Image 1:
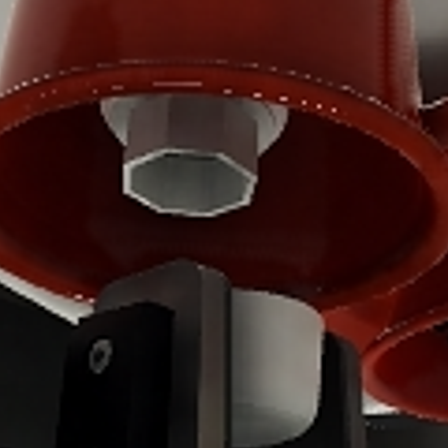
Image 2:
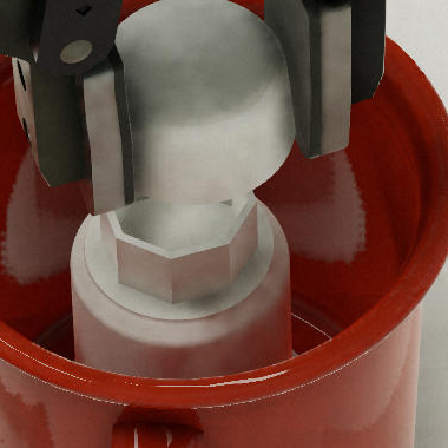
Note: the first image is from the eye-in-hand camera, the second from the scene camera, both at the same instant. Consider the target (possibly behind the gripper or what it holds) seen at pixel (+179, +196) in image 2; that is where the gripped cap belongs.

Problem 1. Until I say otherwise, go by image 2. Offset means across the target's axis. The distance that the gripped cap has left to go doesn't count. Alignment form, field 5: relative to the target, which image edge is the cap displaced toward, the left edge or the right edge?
Right edge

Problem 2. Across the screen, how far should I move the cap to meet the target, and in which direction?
3 mm to the left

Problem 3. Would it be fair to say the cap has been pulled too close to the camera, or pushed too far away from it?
pulled
